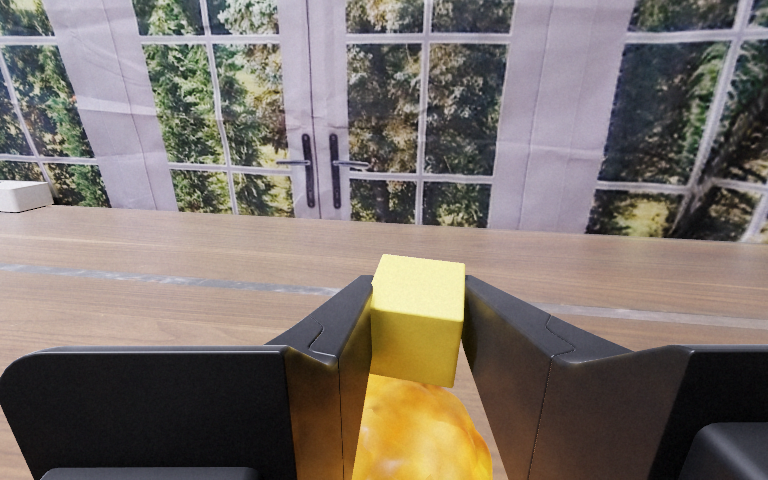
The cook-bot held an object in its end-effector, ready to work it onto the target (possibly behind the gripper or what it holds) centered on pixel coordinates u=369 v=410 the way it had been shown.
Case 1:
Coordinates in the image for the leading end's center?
(413, 348)
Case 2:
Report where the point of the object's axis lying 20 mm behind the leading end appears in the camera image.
(417, 295)
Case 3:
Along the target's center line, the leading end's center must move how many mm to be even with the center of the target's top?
11.3 mm
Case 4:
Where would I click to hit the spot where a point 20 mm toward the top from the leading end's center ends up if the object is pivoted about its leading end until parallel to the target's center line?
(416, 288)
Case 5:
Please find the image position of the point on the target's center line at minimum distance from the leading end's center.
(369, 377)
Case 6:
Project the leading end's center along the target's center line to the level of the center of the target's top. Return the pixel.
(412, 378)
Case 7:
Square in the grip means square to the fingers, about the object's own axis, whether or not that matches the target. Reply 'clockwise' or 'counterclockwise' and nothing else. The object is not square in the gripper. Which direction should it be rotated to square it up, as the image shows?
counterclockwise
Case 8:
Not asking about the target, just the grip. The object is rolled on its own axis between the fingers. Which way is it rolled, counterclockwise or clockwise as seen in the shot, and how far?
Clockwise, 12°
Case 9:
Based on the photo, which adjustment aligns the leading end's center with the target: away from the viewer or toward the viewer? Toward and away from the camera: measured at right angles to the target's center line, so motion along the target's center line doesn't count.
Toward
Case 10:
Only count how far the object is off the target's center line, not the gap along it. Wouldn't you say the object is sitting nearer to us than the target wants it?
No
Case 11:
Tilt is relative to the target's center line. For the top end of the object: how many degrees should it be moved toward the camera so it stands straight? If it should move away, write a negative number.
-11°
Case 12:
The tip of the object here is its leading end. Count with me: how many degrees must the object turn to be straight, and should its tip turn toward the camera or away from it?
11 degrees, toward the camera.
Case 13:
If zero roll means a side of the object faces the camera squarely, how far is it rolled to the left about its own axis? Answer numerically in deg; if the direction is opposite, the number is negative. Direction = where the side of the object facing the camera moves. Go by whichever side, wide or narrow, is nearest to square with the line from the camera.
5
